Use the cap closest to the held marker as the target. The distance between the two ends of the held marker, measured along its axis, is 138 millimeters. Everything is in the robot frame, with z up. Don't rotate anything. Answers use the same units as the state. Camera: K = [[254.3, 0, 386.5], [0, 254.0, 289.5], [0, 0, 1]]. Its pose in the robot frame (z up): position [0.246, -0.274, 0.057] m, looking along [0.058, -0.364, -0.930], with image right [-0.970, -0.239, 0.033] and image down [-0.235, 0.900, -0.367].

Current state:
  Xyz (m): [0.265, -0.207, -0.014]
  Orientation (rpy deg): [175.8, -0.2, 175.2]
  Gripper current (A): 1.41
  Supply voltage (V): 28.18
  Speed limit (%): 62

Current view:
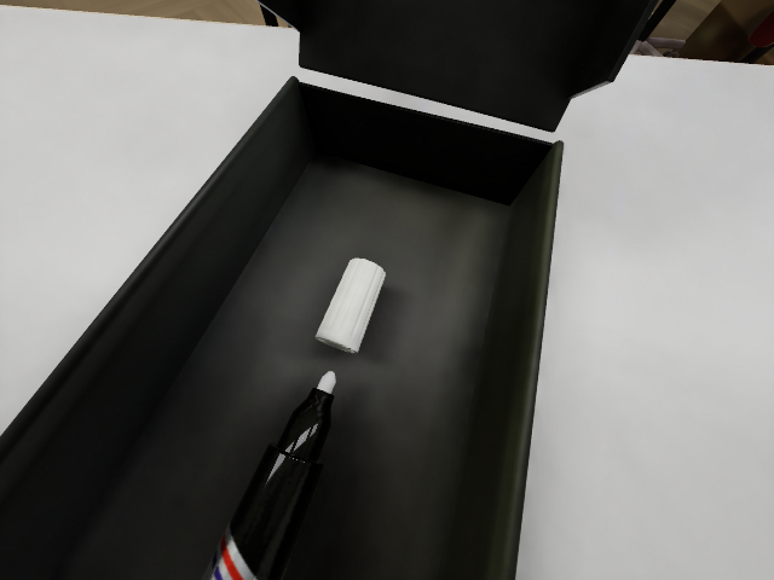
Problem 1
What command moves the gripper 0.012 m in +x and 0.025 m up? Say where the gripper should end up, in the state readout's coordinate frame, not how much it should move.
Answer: [0.277, -0.207, 0.011]
